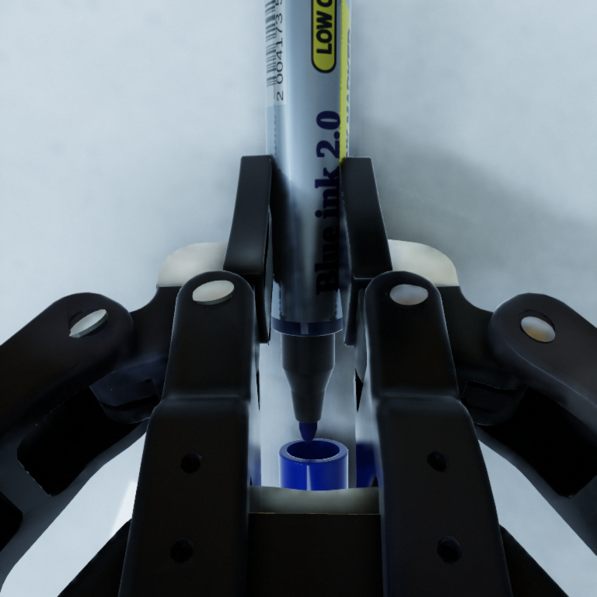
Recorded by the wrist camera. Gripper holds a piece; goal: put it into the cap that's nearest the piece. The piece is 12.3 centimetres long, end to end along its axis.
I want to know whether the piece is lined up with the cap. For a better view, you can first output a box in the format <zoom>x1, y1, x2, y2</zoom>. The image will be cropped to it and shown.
<zoom>230, 340, 380, 490</zoom>
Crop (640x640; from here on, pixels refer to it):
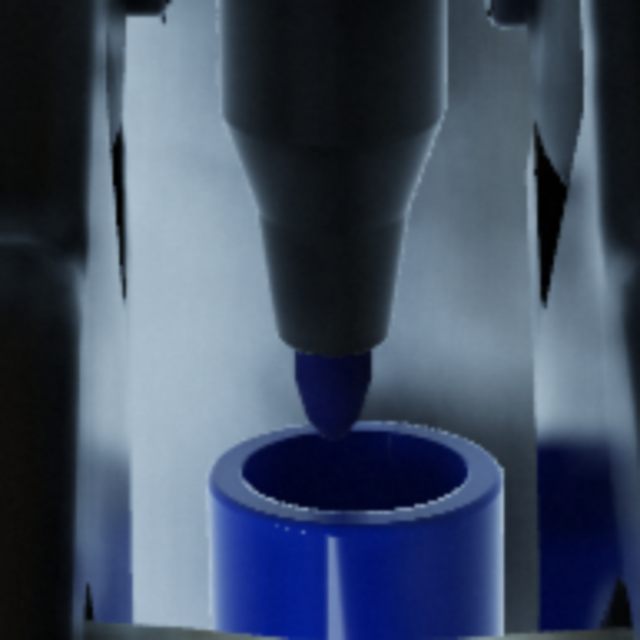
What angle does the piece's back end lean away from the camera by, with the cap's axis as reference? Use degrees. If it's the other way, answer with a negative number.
-10
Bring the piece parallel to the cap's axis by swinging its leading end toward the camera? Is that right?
yes
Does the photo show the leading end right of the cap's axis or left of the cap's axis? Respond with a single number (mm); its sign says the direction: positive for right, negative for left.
-1
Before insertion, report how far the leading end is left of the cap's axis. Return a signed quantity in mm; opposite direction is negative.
1
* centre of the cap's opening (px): (355, 469)
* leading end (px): (333, 437)
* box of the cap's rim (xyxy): [241, 430, 468, 512]
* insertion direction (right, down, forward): [0.01, 1.00, 0.07]
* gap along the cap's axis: 2 mm
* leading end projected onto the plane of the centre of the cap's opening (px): (333, 476)
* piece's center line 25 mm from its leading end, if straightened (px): (328, 20)
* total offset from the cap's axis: 2 mm
